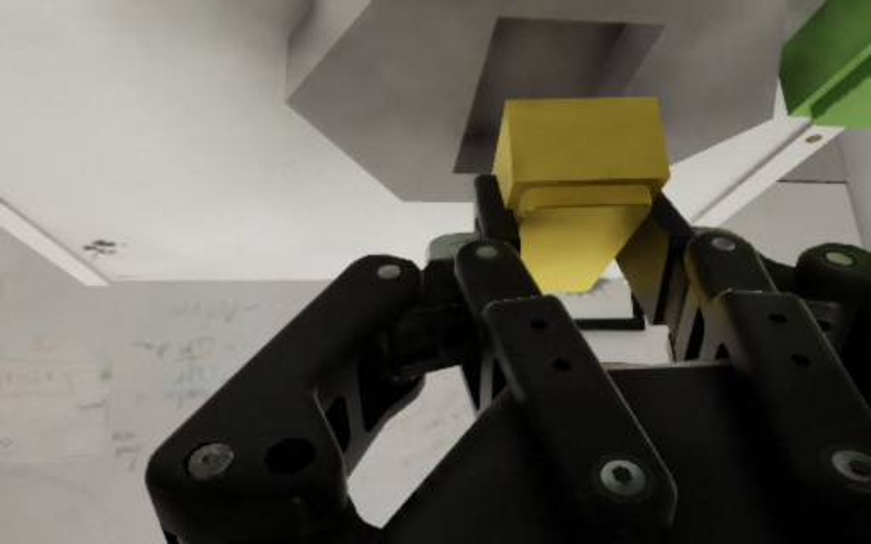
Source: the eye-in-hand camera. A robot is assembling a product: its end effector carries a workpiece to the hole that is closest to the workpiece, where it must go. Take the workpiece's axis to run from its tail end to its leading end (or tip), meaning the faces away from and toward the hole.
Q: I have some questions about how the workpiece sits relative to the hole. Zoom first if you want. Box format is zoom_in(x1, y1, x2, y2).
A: zoom_in(370, 0, 760, 390)
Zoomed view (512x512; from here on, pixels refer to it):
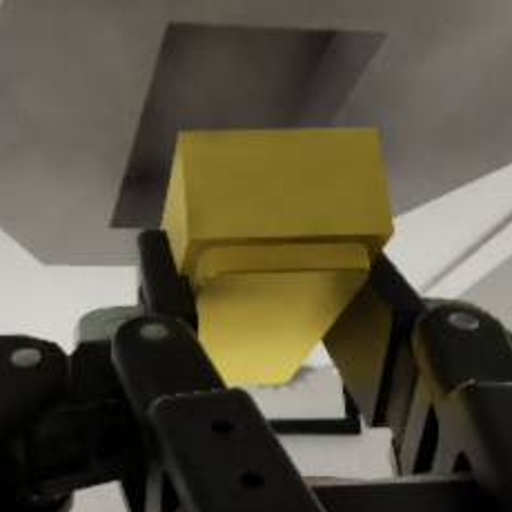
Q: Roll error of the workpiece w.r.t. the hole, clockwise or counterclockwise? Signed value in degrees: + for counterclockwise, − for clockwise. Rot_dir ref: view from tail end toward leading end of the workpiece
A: 6
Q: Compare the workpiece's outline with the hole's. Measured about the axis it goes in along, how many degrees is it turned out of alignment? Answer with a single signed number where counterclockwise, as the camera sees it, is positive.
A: +6 degrees
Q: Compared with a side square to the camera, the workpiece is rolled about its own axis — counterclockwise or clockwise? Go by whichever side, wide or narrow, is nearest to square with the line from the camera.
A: clockwise
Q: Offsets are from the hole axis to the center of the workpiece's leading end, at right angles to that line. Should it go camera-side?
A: Yes.
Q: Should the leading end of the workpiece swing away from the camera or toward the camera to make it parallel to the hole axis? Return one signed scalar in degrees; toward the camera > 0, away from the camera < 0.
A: 1
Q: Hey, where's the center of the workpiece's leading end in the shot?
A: (241, 225)
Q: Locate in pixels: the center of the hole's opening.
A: (223, 148)
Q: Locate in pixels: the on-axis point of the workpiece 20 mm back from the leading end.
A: (251, 319)
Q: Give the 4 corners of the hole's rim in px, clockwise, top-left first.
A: (167, 21), (389, 32), (259, 231), (108, 228)
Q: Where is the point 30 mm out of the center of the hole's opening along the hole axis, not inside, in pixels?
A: (237, 289)
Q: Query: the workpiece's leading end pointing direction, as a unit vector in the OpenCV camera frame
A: [-0.03, -0.94, 0.33]
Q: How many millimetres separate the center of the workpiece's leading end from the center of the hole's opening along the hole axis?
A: 14.3 mm
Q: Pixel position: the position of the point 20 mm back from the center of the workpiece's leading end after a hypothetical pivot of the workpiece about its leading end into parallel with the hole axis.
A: (251, 320)
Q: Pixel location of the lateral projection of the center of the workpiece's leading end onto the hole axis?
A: (229, 213)
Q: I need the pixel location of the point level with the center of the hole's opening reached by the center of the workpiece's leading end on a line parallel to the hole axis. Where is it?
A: (235, 161)
